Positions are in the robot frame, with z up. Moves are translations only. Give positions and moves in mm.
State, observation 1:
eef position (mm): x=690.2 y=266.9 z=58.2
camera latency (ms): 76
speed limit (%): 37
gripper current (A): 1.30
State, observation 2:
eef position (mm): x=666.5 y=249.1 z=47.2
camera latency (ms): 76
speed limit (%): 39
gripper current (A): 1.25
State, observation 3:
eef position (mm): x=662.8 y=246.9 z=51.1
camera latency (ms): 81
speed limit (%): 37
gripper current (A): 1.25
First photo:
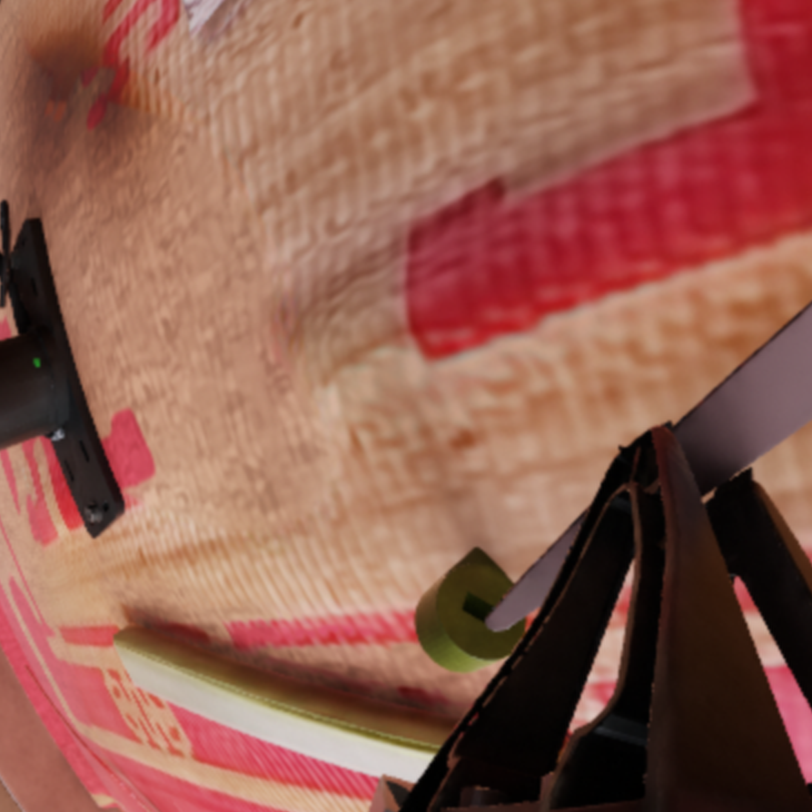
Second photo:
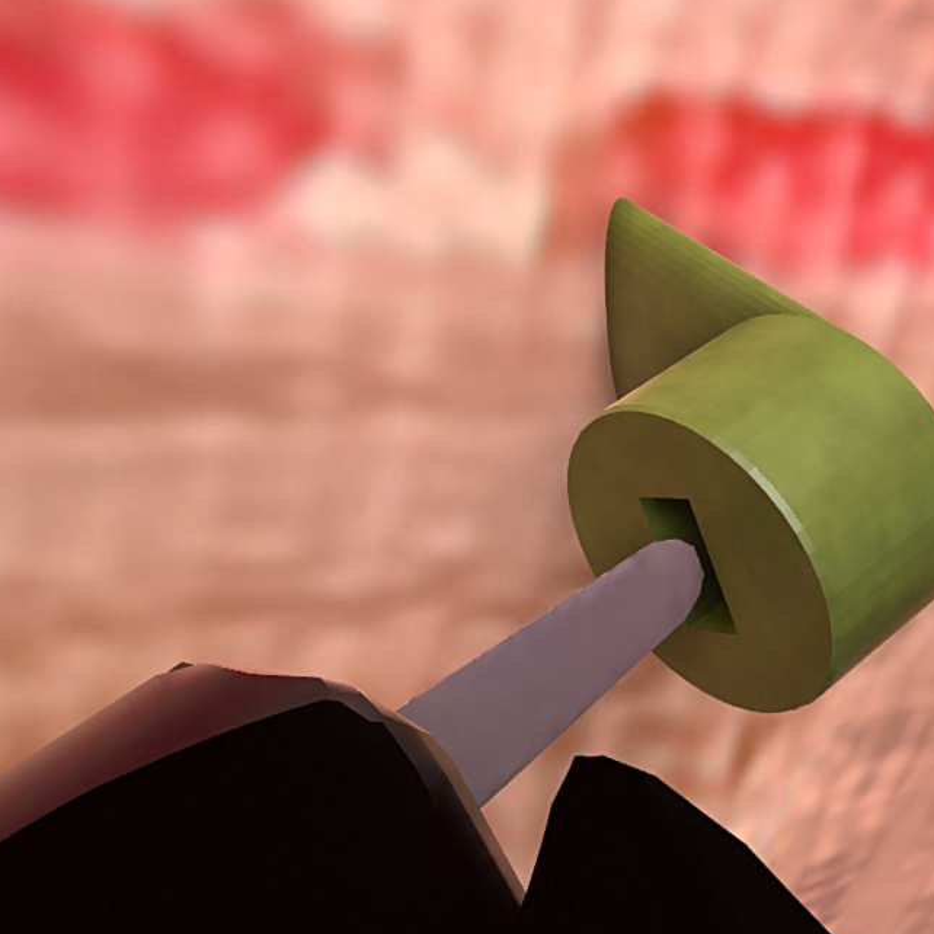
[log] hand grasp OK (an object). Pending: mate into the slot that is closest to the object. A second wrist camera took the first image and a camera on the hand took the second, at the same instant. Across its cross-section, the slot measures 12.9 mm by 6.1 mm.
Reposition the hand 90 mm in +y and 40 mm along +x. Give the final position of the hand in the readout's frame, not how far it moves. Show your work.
Now at x=662.8 y=246.9 z=51.1
Move by x=40.0 y=90.0 z=0.0
x: 662.8 + 40.0 = 702.8
y: 246.9 + 90.0 = 336.9
z: 51.1 + 0.0 = 51.1
Answer: x=702.8 y=336.9 z=51.1
